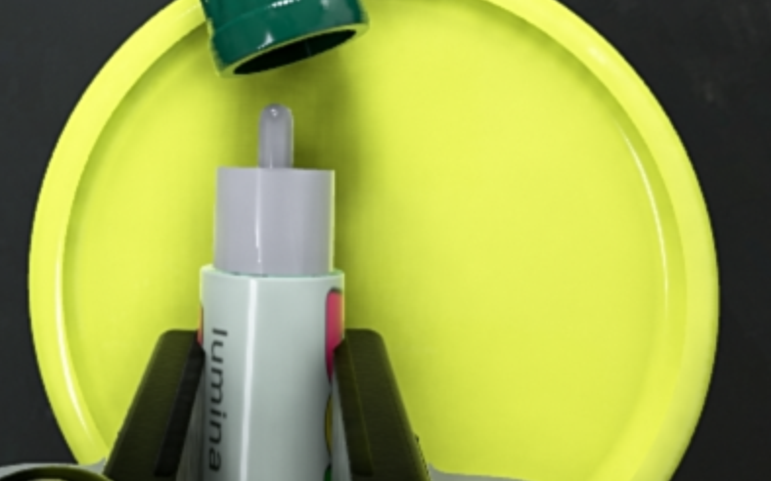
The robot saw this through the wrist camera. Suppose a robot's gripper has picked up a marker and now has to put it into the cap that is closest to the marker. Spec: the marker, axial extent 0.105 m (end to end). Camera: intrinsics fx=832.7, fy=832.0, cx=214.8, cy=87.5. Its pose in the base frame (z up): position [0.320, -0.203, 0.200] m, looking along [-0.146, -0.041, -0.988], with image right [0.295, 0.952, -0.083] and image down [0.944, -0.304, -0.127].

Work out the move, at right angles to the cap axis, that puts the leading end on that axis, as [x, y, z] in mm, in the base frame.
[0.0, 3.8, 0.5]
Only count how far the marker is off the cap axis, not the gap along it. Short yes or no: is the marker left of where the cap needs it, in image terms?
Yes
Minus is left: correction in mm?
4 mm
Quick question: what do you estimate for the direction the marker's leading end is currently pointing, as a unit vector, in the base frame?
[-0.95, 0.32, 0.02]
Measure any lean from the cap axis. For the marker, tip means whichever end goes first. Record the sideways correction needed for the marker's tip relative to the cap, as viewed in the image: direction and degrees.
Left, 19°
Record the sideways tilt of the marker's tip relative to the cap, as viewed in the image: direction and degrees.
Right, 19°
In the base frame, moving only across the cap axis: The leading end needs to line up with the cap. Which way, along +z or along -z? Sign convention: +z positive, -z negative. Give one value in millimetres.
0
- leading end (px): x=276, y=103
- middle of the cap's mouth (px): x=294, y=52
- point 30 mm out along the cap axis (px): x=378, y=308
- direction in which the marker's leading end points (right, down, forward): [0.02, -0.99, 0.11]
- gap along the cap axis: 5 mm
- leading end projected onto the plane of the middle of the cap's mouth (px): x=263, y=63
